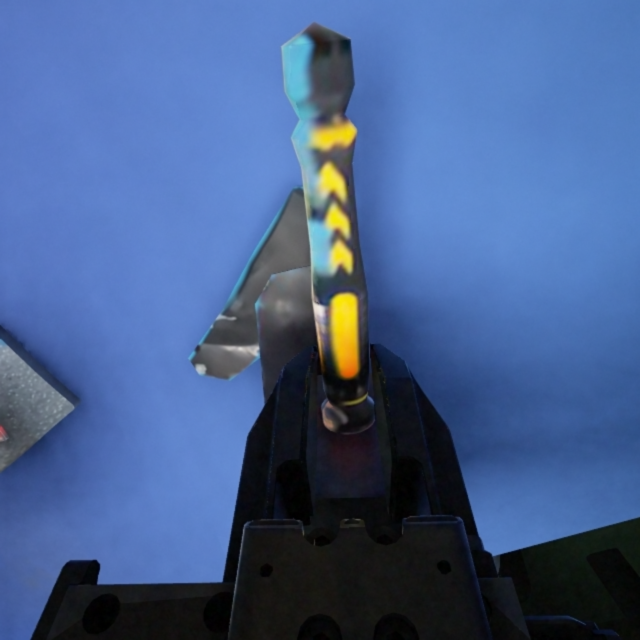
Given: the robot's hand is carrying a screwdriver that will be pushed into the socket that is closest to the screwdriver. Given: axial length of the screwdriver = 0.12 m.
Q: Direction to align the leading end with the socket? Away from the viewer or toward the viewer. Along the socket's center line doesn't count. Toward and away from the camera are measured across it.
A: Away
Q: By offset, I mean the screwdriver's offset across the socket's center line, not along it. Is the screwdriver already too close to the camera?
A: Yes
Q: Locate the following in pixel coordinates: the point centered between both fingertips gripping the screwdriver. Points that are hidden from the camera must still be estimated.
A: x=343, y=349
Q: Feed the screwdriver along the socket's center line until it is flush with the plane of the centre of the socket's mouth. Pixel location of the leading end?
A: x=349, y=431
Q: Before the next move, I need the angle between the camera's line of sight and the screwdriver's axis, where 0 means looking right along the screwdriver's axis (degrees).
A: 41 deg
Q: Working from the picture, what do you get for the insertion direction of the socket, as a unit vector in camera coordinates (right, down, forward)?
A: [0.08, 0.81, 0.58]
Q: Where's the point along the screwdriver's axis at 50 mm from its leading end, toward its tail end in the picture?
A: x=339, y=305
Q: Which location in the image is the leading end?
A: x=348, y=419
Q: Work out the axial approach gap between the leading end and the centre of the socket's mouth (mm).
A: 6.8 mm
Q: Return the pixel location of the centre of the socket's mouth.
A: x=347, y=409
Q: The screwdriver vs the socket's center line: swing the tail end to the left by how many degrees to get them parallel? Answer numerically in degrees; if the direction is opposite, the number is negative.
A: -1
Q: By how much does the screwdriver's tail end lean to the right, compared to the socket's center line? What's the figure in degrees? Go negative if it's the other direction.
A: -1
